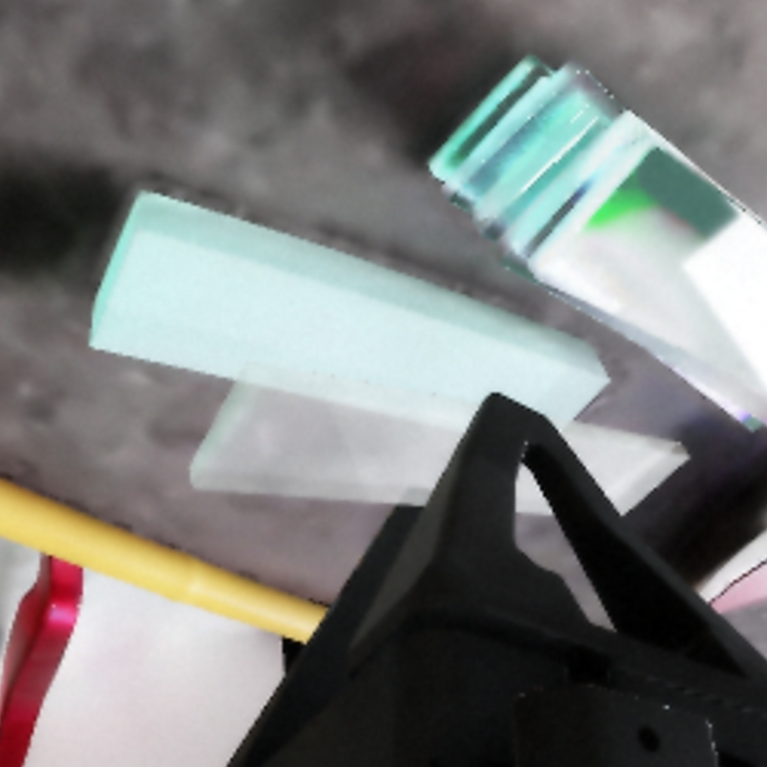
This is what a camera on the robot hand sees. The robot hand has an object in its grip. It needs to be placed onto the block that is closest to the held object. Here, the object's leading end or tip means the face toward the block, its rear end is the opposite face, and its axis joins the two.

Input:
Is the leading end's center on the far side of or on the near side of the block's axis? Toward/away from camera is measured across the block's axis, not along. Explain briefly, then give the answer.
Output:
Leading end at [478, 451], block at [379, 361]
Gap along the axis ≈ 24.2 mm
Pushed straight on, it lands at [448, 371]
Its miss has a component of 31.7 px to the far side
Scale that way ≈ 3.05 px/mm
Offset = 31.7 / 3.05 = 10.4 mm
Answer: far side

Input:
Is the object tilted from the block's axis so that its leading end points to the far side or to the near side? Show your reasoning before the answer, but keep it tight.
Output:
If it were straight, the object would be seen about 54° from end-on
It's seen about 59° from end-on
Its rear end leans 59 - 54 = 5° to the far side, so its leading end points to the near side
Answer: near side

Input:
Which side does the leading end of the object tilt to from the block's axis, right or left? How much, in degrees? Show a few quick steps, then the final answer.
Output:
Leading end at [478, 451]
10 mm back along its center line: [495, 489]
If it were straight, that would be at [492, 488]
The difference has a component of 3.1 px right
At about 4.89 px/mm, that's 3.1 / 4.89 = 0.6 mm
Its rear end leans asin(0.6 / 10) = 3° that way, so its leading end points left
Answer: 3° left

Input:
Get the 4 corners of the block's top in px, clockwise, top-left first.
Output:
[134, 226], [613, 379], [541, 454], [87, 349]

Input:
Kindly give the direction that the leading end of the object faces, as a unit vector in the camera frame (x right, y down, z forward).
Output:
[-0.36, -0.81, 0.47]

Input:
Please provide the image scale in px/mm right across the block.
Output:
4.6

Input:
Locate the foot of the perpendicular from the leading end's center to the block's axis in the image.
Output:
[404, 444]

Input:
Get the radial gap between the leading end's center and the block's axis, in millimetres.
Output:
17.4
